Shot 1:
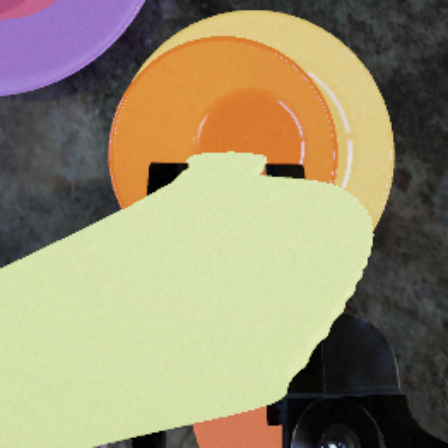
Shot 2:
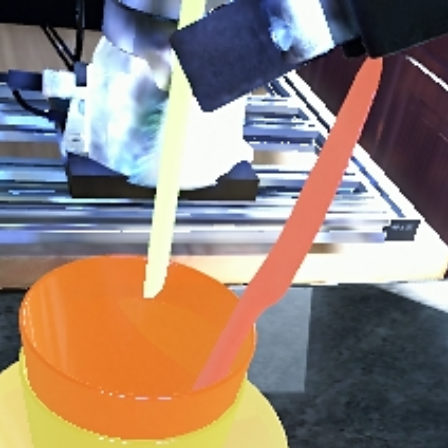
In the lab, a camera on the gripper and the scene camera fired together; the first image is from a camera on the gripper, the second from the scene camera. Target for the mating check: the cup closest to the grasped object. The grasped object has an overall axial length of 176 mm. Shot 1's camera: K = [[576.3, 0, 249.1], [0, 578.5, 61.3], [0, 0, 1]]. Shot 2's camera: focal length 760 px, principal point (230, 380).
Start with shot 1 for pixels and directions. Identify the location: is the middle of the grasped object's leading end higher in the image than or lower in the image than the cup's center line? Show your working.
Leading end at (230, 157), cup at (220, 151)
Gap along the axis ≈ 6.9 mm
Pushed straight in, it lands at (233, 156)
Its miss has a component of 4.9 px down in the image
Scale that way ≈ 3.11 px/mm
Offset = 4.9 / 3.11 = 1.6 mm
Answer: Lower
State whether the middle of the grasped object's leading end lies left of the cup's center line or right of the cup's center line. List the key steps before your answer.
Leading end at (230, 157), cup at (220, 151)
Gap along the axis ≈ 6.9 mm
Pushed straight in, it lands at (233, 156)
Its miss has a component of 13.6 px right
Scale that way ≈ 3.02 px/mm
Offset = 13.6 / 3.02 = 4.5 mm
Answer: Right
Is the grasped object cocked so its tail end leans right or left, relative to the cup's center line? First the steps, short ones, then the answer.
Leading end at (230, 157)
50 mm back along its center line: (224, 165)
If it were straight, that would be at (197, 165)
The difference has a component of 27.6 px right
At about 4.3 px/mm, that's 27.6 / 4.3 = 6.4 mm
Its tail end leans asin(6.4 / 50) = 7° that way, so its leading end points left
Answer: Right
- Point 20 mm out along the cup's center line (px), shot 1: (208, 153)
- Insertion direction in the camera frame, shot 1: [0.12, 0.13, 0.98]
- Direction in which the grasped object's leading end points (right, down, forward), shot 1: [-0.01, 0.13, 0.99]
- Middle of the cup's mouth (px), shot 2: (141, 319)
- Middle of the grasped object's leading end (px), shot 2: (150, 295)
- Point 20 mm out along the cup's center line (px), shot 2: (146, 267)
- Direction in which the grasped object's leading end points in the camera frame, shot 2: [-0.17, 0.83, 0.54]
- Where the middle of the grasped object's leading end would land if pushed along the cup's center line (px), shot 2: (148, 312)
